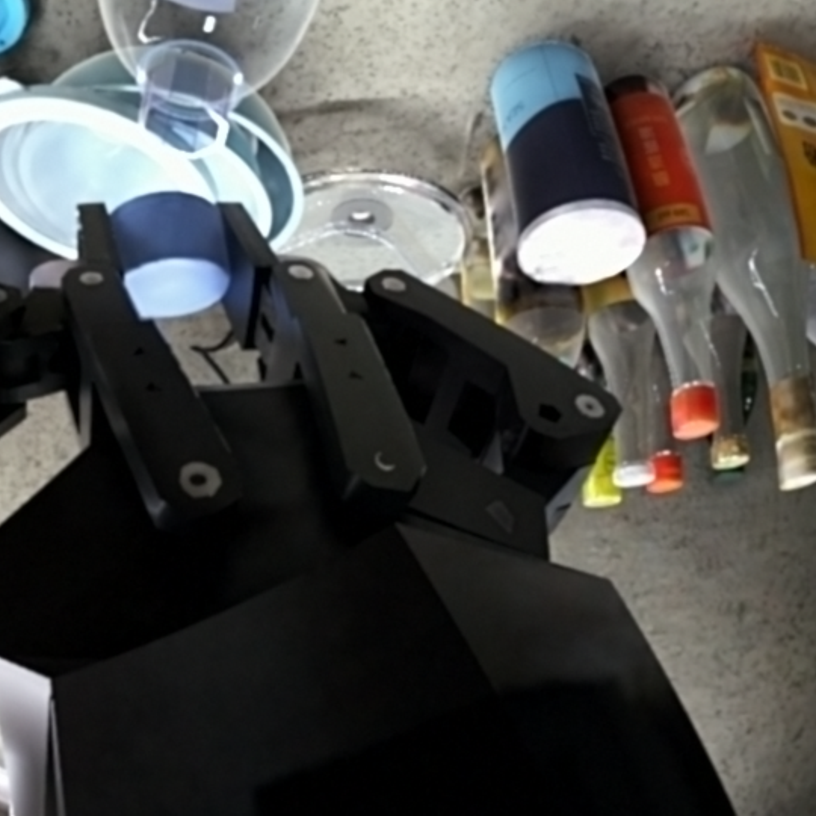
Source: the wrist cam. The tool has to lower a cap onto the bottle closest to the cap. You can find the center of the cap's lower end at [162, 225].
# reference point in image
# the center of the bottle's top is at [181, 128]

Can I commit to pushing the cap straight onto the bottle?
No. Swing the cap's tail end 15.5 degrees to the left and 3.3 degrees further from the camera, pivoting on its leading end. Move the cap 8 mm nearer to the camera. Then slide it straight on.

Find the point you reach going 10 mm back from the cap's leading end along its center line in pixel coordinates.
[166, 259]

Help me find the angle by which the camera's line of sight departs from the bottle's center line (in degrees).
49.4

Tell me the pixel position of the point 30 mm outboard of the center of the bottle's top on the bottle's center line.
[163, 222]

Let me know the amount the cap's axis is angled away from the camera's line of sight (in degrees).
56.0

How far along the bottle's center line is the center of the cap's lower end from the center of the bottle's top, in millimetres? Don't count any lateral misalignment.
26 mm

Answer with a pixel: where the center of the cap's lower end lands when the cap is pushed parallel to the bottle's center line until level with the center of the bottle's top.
[177, 147]

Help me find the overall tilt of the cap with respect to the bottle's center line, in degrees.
15.9

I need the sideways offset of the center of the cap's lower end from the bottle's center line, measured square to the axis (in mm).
8
